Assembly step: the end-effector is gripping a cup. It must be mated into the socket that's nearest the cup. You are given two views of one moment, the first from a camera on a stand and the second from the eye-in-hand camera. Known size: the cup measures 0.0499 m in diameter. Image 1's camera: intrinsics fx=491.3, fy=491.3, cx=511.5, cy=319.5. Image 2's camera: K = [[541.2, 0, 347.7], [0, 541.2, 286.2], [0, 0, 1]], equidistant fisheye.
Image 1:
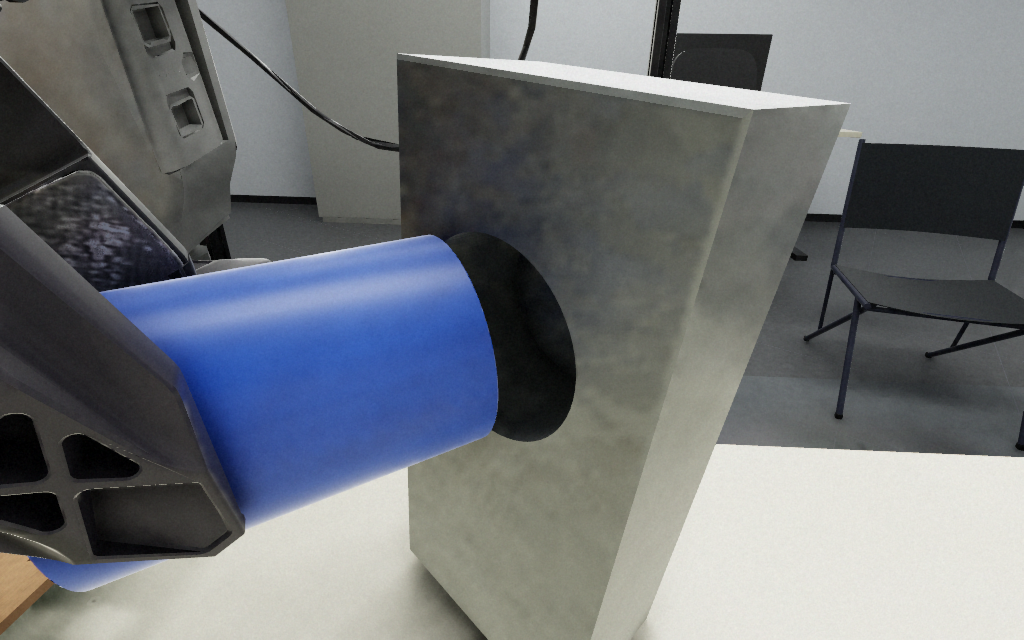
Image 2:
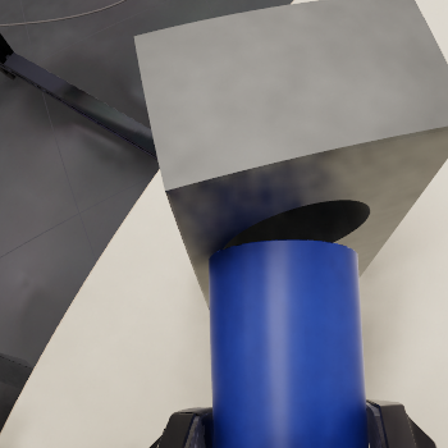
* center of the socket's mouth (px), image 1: (489, 340)
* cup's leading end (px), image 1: (449, 337)
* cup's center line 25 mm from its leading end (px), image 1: (344, 367)
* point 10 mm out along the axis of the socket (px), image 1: (457, 355)
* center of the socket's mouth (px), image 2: (296, 235)
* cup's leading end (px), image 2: (283, 259)
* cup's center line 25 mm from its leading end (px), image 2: (286, 333)
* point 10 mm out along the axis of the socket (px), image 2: (305, 262)
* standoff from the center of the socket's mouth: 6.8 mm
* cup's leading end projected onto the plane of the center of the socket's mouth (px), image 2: (277, 240)
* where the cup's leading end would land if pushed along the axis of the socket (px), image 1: (470, 329)

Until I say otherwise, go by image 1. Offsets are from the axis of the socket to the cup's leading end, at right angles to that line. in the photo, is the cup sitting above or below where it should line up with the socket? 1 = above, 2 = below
1

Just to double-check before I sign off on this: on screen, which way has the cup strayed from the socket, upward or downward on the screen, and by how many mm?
Upward, 4.5 mm

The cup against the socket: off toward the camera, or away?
away

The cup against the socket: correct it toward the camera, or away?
toward the camera

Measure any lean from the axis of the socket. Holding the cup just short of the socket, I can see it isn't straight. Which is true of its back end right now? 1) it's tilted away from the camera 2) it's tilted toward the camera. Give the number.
1

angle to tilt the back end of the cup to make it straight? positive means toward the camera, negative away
+14°

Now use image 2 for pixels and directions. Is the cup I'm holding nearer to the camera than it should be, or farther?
It's nearer than it should be.

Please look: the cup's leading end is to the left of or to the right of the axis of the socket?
left

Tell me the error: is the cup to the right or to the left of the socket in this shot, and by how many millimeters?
To the left, 6.8 millimeters
